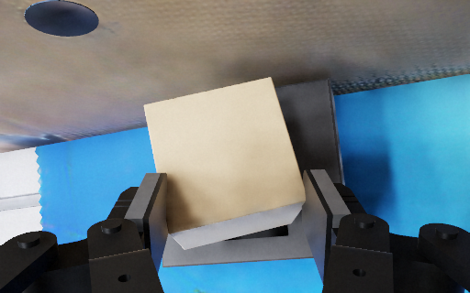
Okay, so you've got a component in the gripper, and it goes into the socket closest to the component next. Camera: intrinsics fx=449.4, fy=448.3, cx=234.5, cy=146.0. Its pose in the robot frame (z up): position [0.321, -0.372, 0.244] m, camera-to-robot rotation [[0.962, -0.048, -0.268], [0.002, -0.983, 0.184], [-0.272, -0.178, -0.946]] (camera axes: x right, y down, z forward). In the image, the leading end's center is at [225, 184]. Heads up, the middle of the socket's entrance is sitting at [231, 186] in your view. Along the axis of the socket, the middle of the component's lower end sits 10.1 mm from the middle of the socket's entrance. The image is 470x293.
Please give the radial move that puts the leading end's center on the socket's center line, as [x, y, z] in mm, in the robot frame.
[-0.3, 0.0, 0.0]
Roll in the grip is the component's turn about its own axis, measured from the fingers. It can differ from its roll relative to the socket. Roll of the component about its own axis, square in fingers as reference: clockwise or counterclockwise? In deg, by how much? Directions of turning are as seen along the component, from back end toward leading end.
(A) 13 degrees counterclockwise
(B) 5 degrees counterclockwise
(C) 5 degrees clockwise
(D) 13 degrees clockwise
A
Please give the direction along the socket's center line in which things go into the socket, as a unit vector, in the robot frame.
[0.00, 0.00, -1.00]
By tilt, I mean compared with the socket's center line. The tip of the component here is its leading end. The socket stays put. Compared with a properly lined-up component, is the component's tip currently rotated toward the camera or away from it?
The tip is rotated 12° away from the camera.
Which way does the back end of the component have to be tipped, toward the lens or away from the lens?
Away from the lens
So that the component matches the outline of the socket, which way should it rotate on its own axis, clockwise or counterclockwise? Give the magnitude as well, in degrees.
10 degrees clockwise
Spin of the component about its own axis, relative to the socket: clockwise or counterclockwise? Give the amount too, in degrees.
10 degrees counterclockwise
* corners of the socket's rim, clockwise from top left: [180, 142], [278, 128], [288, 235], [185, 243]
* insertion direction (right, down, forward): [0.27, 0.18, 0.95]
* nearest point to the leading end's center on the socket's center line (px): [225, 184]
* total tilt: 18 degrees
